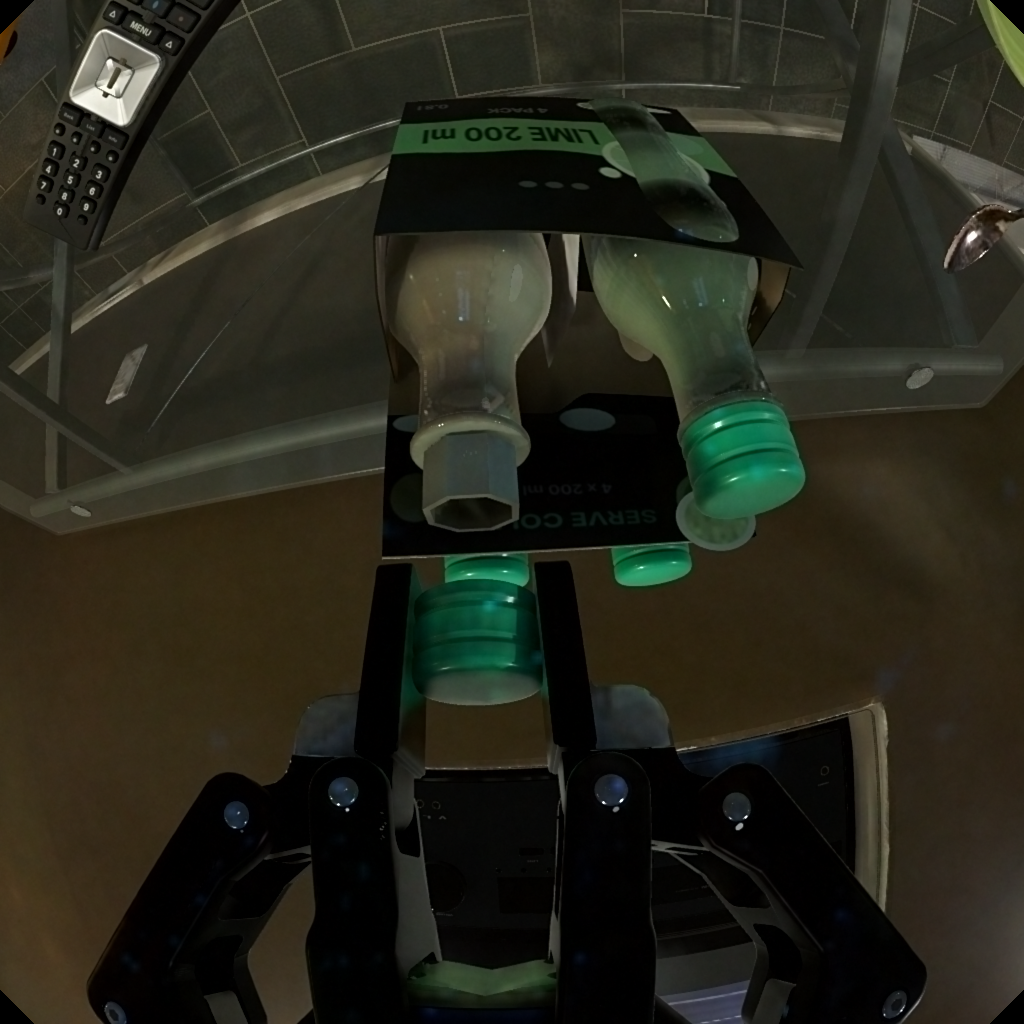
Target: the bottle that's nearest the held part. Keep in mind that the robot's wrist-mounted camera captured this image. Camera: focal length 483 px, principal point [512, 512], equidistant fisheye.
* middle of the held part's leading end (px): [477, 609]
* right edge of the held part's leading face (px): [541, 608]
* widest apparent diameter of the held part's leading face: 129 px
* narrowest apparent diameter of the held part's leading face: 58 px
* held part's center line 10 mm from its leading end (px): [477, 655]
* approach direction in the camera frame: [-0.06, -0.92, 0.39]

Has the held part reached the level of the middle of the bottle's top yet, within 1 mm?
no
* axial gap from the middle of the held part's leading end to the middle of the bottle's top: 19.0 mm
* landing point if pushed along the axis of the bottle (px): [473, 521]

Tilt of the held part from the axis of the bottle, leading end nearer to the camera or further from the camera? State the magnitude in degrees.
15 deg further

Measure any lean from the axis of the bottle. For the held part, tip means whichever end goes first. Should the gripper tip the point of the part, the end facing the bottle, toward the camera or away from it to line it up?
Toward the camera

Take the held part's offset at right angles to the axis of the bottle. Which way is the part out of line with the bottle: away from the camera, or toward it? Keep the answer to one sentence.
It is out of line away from the camera.

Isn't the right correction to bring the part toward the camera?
Yes

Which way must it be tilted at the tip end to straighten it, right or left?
left

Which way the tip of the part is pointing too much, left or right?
It points too much to the right.
